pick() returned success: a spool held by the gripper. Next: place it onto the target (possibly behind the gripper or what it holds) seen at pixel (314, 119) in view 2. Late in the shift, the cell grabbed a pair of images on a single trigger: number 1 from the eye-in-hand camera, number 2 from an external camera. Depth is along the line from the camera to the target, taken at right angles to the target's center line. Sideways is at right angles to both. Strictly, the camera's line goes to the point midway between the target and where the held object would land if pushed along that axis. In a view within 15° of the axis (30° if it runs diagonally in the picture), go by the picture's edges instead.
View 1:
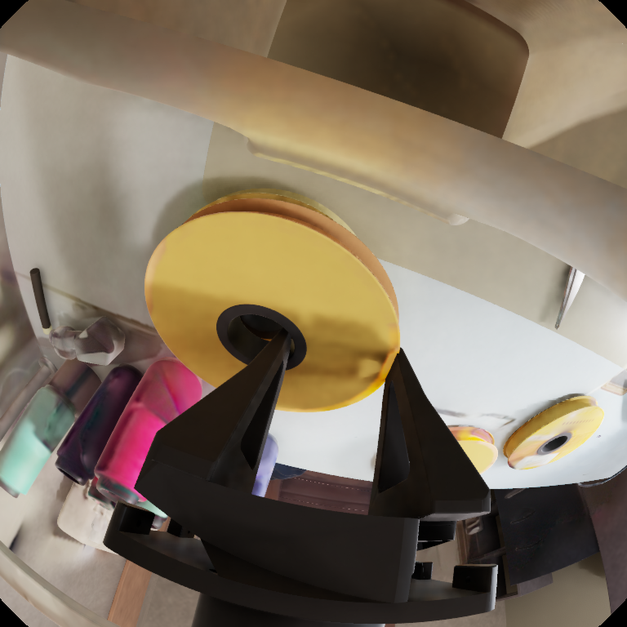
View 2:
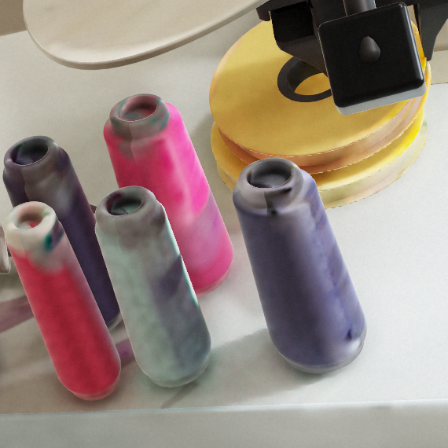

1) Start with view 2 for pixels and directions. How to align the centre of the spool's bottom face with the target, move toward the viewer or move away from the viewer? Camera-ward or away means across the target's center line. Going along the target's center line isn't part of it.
toward
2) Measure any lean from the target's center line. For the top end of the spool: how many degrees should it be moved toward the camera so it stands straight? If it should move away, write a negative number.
-7.5°
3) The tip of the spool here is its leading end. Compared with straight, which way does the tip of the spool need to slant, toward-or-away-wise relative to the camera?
Toward the camera
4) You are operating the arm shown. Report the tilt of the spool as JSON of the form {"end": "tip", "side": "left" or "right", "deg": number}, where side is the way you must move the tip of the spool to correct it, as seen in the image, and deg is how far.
{"end": "tip", "side": "left", "deg": 4.1}
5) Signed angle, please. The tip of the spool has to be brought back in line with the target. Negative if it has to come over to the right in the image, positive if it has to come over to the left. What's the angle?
4.1°
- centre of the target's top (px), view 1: (263, 308)
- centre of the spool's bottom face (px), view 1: (269, 319)
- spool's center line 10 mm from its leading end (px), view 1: (263, 333)
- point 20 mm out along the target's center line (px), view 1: (253, 330)
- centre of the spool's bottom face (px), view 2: (321, 93)
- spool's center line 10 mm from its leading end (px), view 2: (317, 81)
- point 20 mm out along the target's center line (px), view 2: (307, 91)
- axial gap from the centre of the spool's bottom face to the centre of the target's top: 14.0 mm
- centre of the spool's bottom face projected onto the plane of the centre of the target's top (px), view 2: (325, 113)
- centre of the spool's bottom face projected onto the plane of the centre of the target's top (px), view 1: (275, 303)
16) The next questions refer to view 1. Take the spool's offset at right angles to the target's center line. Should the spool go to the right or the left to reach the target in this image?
The left
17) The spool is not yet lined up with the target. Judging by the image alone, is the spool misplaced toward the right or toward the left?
Toward the right
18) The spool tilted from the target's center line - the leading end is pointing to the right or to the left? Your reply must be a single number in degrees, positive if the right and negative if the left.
1.3
